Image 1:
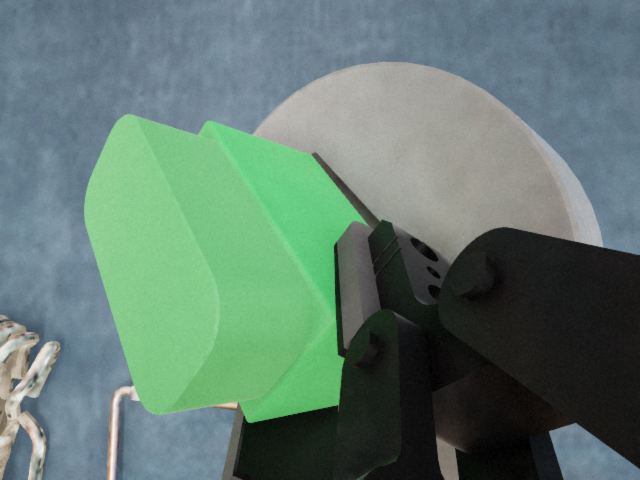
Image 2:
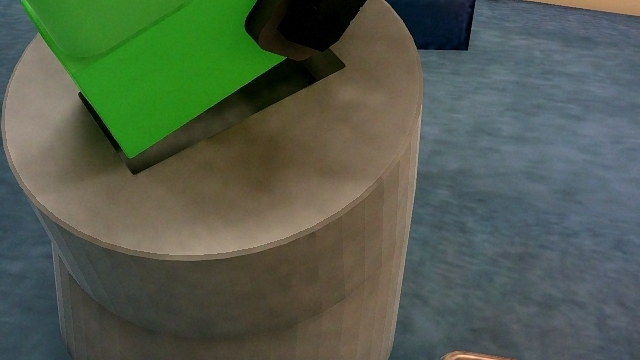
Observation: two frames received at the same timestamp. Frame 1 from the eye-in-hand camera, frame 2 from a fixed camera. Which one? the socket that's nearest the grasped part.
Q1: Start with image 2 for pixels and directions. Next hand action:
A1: Swing the grasped part's back end 8.4° to the right and 3.7° away from the viewer, pivoting on its leading end. Shift the grasped part 2 mm to the right. Then push it straight in.
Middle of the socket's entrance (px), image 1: (346, 274)
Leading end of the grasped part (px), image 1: (335, 266)
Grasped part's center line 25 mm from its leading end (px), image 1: (264, 258)
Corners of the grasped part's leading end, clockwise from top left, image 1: (312, 154), (446, 317), (362, 401), (259, 232)
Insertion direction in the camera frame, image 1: [0.59, 0.02, 0.81]
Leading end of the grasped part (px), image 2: (201, 62)
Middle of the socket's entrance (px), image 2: (212, 79)
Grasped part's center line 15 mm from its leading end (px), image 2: (184, 26)
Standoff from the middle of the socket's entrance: 6 mm
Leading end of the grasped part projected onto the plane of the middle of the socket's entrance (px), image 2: (204, 78)
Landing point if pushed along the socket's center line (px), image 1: (347, 266)
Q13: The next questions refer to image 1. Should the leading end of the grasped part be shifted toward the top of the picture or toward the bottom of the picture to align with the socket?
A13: Down
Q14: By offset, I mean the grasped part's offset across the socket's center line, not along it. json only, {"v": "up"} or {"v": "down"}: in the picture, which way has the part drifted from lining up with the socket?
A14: {"v": "up"}
